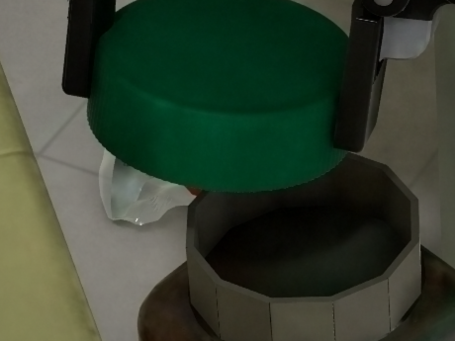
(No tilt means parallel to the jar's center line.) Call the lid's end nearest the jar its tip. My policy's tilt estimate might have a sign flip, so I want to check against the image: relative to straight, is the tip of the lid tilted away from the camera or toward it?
The tip is tilted toward the camera.

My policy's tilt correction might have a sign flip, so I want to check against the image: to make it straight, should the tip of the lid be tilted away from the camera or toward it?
The tip should be tilted away from the camera.

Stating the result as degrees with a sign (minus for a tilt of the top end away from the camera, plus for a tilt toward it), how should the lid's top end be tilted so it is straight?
+10°

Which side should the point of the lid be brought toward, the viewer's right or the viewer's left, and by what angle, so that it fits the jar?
The viewer's right, 9°

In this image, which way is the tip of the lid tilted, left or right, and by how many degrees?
Left, 9 degrees

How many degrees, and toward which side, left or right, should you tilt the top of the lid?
9 degrees, left

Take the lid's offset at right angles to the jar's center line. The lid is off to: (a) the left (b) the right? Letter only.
a

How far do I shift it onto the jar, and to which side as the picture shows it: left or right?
18.8 mm to the right

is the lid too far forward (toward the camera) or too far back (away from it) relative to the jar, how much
too far back, 15.2 mm

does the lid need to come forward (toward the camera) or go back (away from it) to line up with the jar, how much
forward, 15.2 mm

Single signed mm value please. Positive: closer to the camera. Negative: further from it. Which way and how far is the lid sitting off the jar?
-15.2
